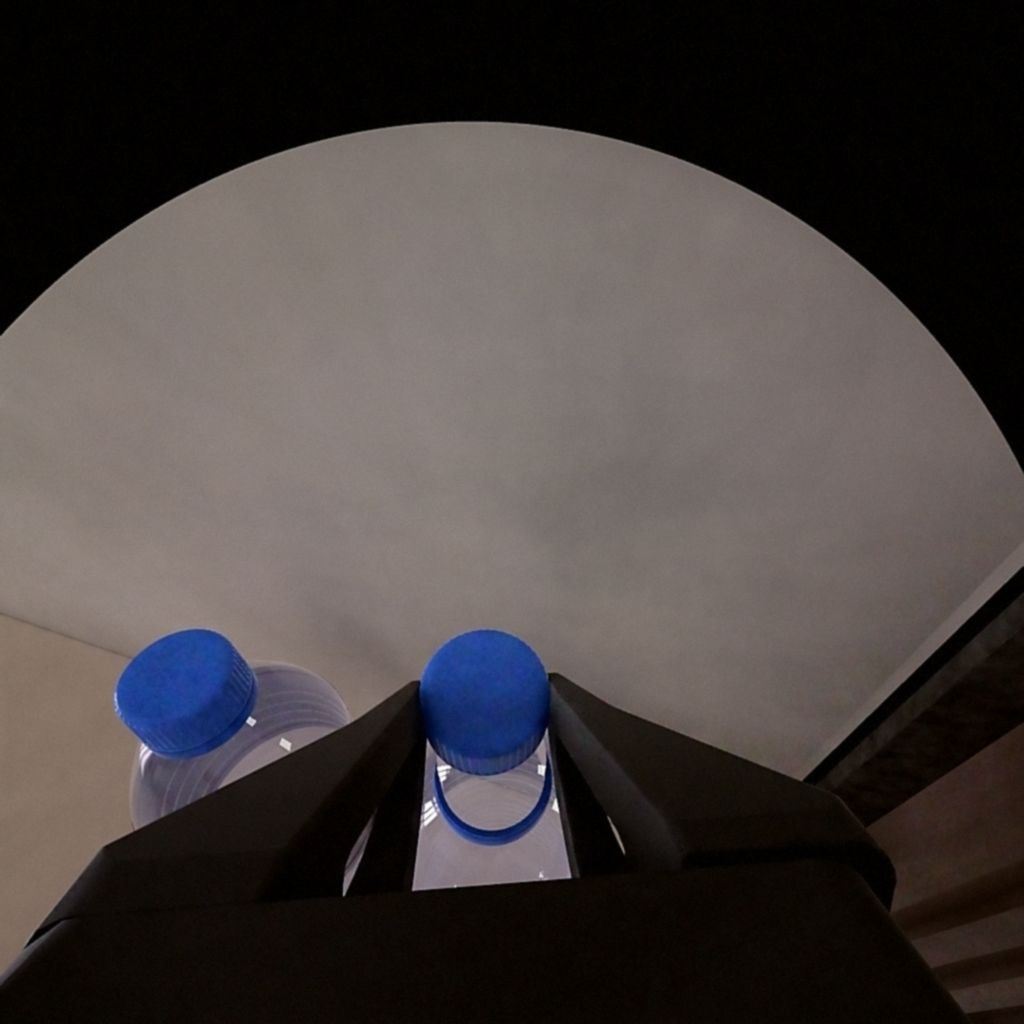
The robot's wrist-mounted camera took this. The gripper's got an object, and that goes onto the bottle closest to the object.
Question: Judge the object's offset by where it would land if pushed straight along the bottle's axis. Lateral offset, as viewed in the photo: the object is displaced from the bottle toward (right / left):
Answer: Left
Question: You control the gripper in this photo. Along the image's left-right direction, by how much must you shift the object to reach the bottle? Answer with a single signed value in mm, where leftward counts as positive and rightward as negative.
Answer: -0.6 mm
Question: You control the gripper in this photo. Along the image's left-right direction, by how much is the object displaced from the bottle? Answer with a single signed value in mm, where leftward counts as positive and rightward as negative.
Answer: +0.6 mm
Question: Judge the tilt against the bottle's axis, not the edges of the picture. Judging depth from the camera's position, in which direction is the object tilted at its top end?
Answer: Toward the camera's position
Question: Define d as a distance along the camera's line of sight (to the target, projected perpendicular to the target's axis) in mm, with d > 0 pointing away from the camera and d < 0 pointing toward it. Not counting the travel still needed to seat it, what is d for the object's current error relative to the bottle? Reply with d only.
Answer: 7.6
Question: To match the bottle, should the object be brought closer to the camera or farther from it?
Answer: Closer
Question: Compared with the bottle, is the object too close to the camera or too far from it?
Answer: Too far
